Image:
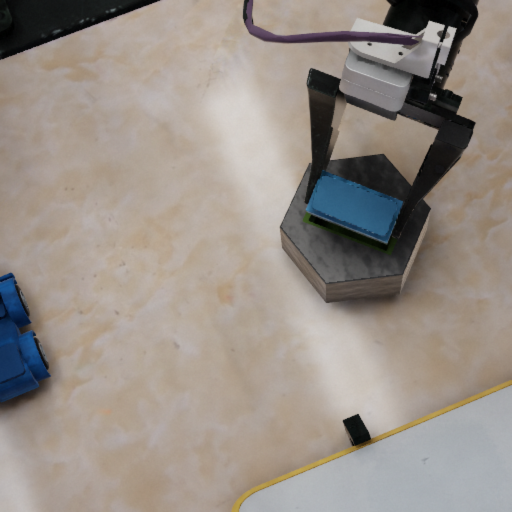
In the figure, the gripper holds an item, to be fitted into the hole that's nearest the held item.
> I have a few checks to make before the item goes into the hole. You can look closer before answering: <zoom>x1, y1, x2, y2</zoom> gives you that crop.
<zoom>260, 90, 450, 280</zoom>
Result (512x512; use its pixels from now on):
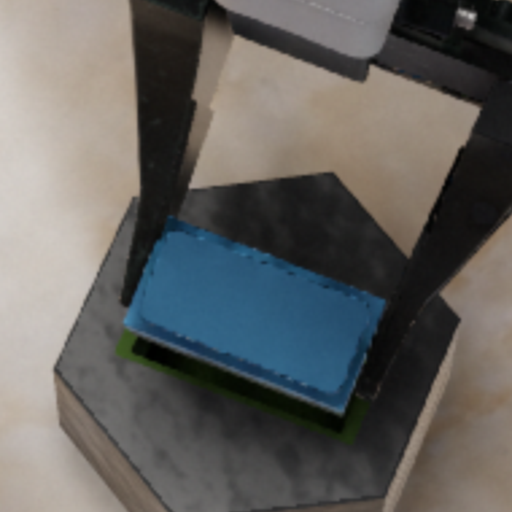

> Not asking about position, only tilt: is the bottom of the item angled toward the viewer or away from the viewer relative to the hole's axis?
Away

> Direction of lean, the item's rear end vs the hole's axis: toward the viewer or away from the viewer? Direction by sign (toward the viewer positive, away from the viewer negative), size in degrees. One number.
18.1

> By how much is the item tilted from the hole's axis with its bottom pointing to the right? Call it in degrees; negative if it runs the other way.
1.6

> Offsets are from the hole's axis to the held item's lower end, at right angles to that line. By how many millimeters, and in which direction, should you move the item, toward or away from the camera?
2 mm toward the camera

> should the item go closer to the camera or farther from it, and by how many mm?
closer to the camera, 2 mm
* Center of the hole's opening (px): (256, 343)
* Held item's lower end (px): (257, 323)
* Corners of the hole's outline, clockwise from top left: (174, 255), (383, 334), (340, 433), (130, 352)
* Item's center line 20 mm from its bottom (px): (255, 317)
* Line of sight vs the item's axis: 4.6°
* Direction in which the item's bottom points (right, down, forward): [0.11, 0.04, 0.99]
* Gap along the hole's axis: 12 mm
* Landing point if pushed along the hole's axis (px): (257, 338)
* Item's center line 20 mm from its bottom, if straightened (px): (258, 295)
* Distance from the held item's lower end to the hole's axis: 2 mm
